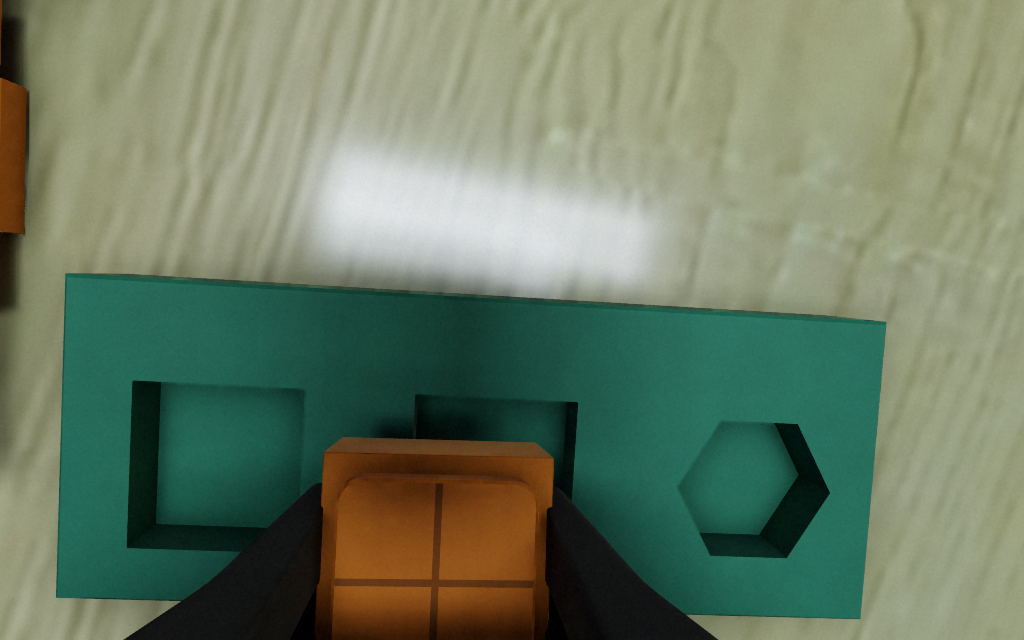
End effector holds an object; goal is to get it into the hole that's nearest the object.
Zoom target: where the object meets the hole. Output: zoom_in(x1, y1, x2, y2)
zoom_in(260, 170, 730, 640)
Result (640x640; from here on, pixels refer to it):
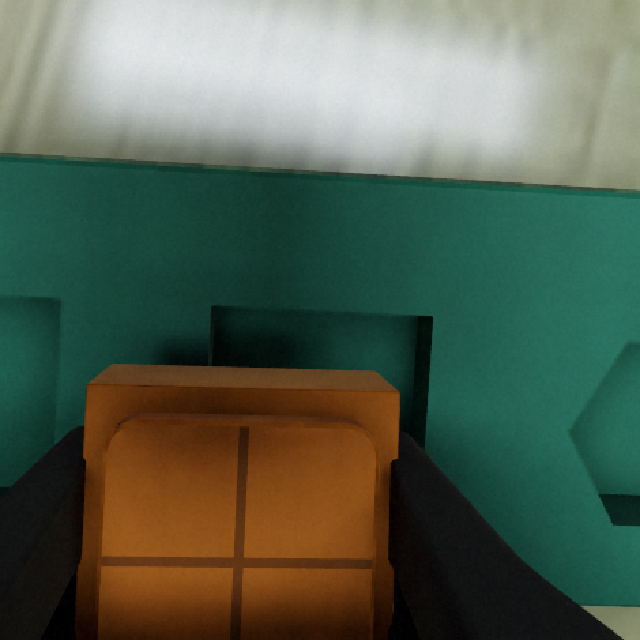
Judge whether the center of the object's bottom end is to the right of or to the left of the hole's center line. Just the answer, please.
left
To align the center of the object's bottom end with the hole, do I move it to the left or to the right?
right
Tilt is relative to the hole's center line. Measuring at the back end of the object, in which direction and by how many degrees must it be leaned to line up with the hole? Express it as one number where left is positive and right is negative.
+2°
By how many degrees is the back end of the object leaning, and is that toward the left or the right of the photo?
2°, toward the right.
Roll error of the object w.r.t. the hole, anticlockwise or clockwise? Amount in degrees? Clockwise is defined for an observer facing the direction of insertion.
1° anticlockwise
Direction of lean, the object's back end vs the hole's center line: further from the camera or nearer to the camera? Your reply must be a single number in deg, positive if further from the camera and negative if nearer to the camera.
-6
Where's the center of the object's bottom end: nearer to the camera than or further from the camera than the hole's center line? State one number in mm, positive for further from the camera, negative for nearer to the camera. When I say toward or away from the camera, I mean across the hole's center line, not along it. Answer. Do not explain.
1
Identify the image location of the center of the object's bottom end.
[239, 502]
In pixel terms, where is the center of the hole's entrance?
[316, 421]
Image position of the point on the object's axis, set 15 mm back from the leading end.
[239, 536]
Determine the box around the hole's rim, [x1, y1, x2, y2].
[199, 305, 433, 534]
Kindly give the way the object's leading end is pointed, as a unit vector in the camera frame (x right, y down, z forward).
[-0.10, 0.05, 0.99]
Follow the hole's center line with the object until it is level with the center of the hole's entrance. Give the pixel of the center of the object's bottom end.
[244, 433]
